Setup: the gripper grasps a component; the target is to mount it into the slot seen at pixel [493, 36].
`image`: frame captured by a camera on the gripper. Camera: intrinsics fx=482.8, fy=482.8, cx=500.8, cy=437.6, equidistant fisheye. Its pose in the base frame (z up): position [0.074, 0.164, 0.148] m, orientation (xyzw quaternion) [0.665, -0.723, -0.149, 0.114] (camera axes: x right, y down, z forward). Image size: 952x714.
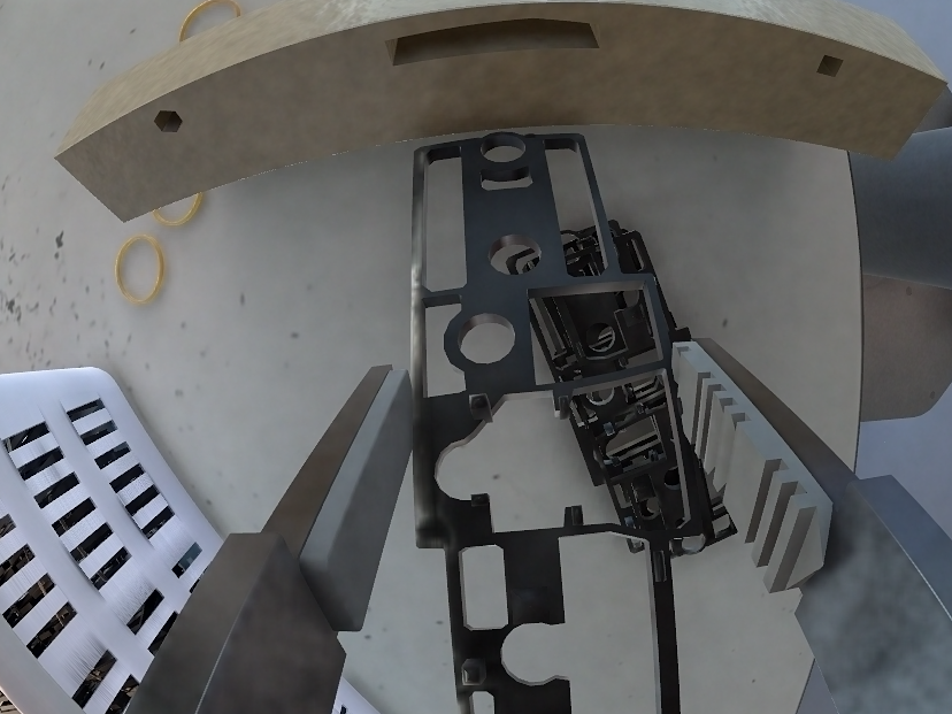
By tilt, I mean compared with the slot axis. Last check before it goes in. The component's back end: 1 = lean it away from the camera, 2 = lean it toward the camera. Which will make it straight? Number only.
1

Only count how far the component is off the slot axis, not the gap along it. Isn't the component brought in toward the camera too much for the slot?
No

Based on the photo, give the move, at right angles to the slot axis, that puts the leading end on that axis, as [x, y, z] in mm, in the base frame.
[15.2, -1.5, 21.7]

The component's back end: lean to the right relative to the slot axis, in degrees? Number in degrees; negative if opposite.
1.3

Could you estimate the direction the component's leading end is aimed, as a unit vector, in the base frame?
[0.80, 0.02, -0.60]

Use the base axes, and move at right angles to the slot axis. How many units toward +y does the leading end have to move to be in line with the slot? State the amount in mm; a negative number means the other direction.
-1.5

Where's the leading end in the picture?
(497, 137)

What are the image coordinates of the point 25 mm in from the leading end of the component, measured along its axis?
(506, 212)

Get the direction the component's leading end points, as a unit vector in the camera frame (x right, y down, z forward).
[-0.08, -0.96, 0.27]

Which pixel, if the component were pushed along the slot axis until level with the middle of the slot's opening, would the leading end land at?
(497, 130)
